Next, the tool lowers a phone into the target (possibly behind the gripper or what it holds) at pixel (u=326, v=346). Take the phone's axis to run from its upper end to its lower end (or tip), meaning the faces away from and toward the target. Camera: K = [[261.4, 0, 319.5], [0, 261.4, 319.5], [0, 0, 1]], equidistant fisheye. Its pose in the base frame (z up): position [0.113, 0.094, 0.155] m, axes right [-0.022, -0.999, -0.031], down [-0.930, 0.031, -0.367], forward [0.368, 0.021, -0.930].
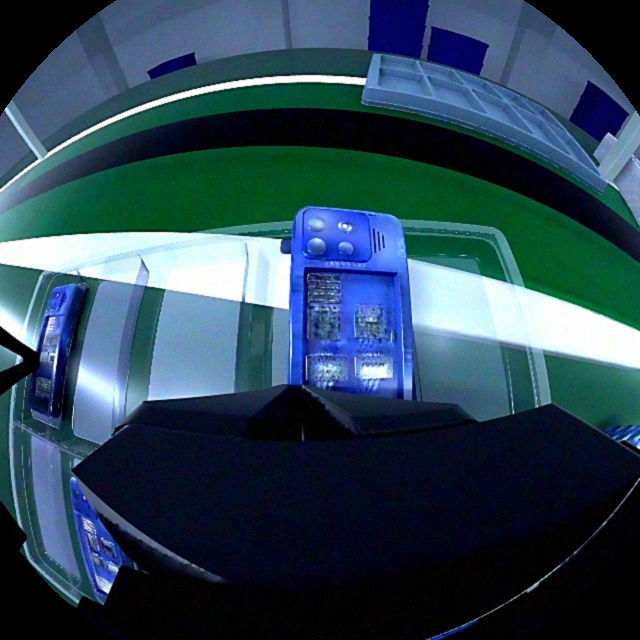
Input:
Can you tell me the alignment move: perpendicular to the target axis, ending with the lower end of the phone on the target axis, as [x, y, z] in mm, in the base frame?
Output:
[4.8, 7.3, 0.0]
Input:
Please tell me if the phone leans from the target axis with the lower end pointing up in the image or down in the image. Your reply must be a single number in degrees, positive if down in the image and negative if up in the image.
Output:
-12
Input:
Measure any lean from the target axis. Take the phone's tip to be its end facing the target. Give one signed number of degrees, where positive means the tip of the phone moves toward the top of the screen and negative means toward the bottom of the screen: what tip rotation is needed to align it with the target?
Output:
-12
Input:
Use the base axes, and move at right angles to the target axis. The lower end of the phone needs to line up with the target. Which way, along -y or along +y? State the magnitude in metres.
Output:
0.0073 m +y
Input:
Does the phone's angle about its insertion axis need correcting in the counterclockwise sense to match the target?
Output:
Yes.
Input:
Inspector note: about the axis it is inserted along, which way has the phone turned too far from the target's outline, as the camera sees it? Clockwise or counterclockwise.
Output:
clockwise
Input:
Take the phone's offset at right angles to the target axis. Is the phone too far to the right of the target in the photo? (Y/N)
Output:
Y
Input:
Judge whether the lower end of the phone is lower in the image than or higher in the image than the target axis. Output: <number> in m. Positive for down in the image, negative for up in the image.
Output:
0.0047
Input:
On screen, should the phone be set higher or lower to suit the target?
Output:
higher
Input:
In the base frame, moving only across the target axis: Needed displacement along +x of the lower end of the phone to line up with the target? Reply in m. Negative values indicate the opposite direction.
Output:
0.0048
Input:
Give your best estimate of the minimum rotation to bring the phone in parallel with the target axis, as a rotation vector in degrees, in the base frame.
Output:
[-8, 12, 0]
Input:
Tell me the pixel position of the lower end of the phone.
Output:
(341, 345)
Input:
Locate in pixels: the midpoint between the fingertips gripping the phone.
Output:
(294, 399)
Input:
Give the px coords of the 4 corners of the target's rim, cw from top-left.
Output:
(259, 233), (382, 228), (412, 489), (249, 495)
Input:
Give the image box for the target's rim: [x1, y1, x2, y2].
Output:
[249, 228, 412, 495]
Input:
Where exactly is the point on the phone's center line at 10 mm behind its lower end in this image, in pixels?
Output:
(346, 344)
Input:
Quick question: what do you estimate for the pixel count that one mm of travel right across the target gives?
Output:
1.9
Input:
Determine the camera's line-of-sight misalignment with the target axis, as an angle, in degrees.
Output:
16
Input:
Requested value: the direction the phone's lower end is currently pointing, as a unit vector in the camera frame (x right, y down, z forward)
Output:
[-0.12, 0.16, 0.98]
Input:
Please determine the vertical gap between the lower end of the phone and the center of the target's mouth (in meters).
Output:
0.0166
